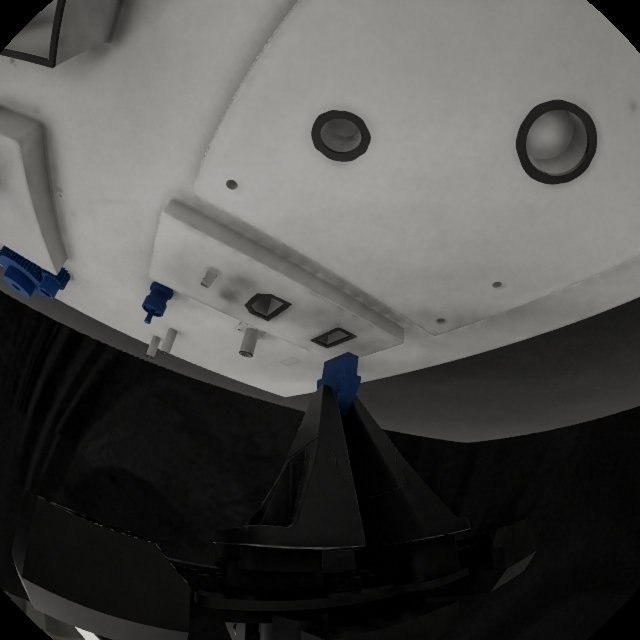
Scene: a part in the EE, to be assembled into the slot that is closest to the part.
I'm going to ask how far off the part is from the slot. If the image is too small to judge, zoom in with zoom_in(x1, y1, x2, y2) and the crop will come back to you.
zoom_in(290, 310, 390, 410)
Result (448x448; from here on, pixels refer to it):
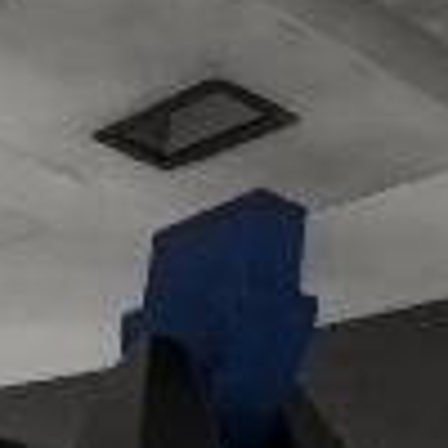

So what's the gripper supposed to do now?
Tilt the part's rear end 2 degrees to the far side, pivoting on its leading end. Move the part 5.5 mm left. Then push it straight in.

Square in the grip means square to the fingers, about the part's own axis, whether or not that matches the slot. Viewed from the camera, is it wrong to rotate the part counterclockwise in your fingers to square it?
No

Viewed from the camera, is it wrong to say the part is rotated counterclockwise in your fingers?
Yes

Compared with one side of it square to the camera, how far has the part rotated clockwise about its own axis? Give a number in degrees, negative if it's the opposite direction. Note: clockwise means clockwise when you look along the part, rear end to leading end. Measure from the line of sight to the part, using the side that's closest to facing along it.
36

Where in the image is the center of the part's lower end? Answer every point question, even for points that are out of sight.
(228, 220)

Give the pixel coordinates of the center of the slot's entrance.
(190, 128)

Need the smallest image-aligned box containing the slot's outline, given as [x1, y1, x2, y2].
[112, 90, 275, 161]

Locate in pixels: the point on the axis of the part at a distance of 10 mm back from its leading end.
(216, 308)

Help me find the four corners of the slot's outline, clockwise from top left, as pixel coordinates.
(112, 137), (220, 90), (275, 118), (164, 161)

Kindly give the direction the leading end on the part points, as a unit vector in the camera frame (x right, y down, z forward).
[0.15, -0.85, 0.51]

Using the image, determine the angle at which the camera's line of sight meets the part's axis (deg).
66

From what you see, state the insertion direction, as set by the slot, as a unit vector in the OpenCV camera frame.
[0.17, -0.87, 0.47]

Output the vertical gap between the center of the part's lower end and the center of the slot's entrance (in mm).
10.0

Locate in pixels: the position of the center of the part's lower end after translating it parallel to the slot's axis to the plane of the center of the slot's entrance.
(240, 136)

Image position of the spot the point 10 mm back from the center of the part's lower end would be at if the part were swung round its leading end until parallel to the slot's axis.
(214, 309)
